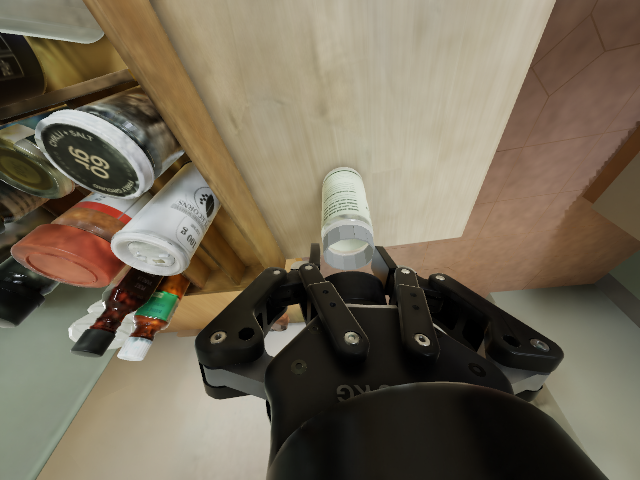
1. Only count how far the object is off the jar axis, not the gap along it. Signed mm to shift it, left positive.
-3.1 mm
